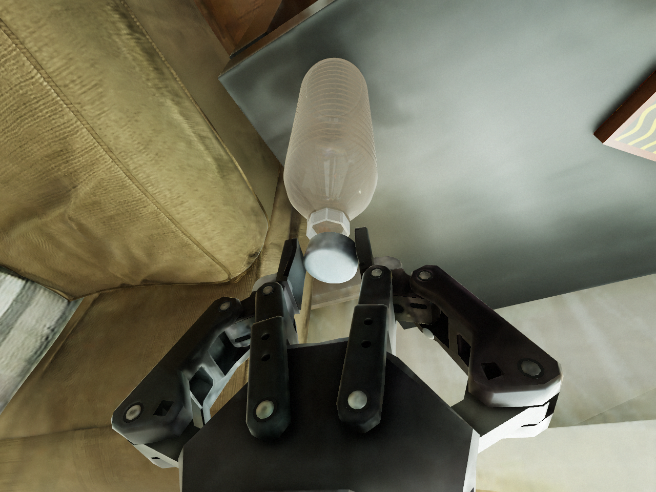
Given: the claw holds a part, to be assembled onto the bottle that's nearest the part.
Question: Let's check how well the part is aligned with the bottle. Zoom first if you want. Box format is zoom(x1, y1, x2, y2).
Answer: zoom(280, 200, 380, 300)
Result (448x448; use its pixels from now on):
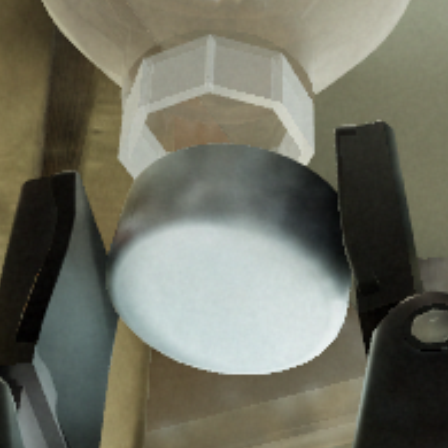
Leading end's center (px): (240,227)
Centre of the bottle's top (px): (215,155)
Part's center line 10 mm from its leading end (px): (226,285)
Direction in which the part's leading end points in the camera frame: [0.19, -0.70, 0.69]
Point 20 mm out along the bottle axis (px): (212,277)
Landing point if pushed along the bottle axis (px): (240,198)
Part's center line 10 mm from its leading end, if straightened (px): (239,288)

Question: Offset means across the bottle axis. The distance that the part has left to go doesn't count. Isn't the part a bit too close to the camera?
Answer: No

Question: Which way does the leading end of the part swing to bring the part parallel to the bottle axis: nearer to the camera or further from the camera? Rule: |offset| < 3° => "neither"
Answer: neither

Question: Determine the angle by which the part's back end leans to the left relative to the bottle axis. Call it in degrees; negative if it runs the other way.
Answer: 9.5
